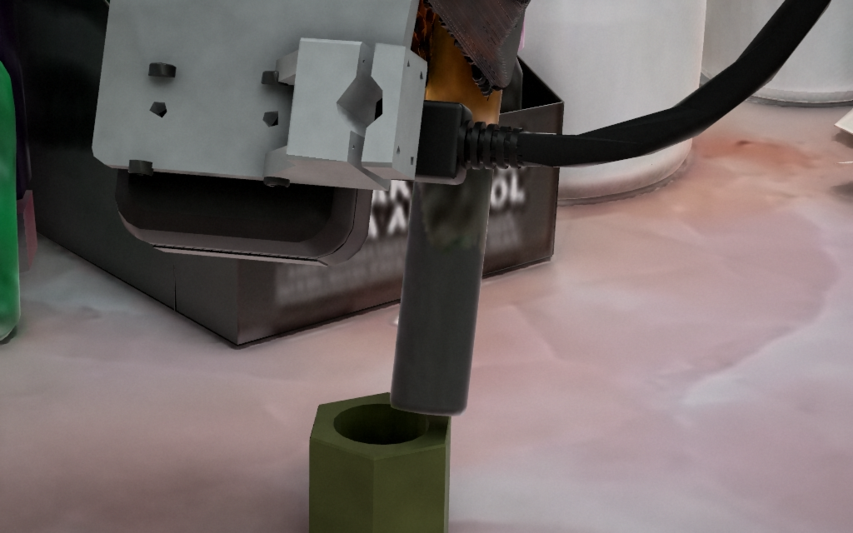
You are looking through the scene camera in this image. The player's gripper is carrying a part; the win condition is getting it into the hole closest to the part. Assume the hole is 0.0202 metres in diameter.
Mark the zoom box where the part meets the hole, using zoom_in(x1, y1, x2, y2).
zoom_in(200, 83, 650, 533)
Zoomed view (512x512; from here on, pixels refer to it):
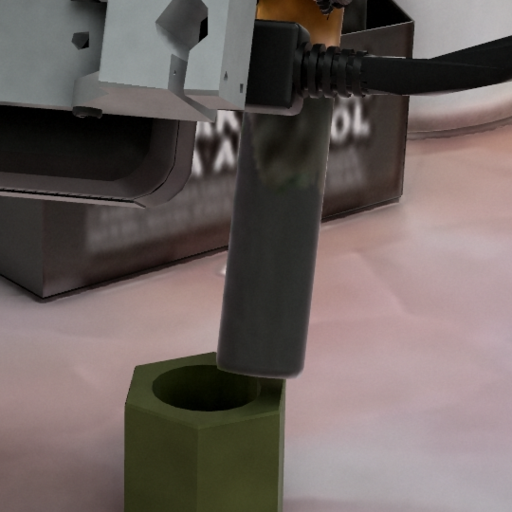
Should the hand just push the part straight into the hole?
Not yet. Tilt the part's upper end 5 degrees to the left and 19 degrees toward the viewer, pivoting on its lower end. Move the part 10 mm to the left and 3 mm away from the viewer. Then guide it straight in.
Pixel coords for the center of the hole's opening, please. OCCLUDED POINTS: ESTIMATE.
(206, 387)
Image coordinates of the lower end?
(259, 372)
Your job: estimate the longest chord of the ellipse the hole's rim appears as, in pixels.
110
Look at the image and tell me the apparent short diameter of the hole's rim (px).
47
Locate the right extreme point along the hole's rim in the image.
(261, 388)
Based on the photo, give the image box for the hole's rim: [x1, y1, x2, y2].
[151, 364, 261, 411]
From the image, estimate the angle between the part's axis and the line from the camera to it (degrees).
84
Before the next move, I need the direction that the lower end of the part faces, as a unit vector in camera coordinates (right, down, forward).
[-0.11, 0.99, 0.06]
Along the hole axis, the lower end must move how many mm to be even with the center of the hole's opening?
5 mm
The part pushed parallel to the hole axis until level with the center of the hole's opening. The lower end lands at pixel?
(258, 396)
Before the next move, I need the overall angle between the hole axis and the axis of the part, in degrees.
19
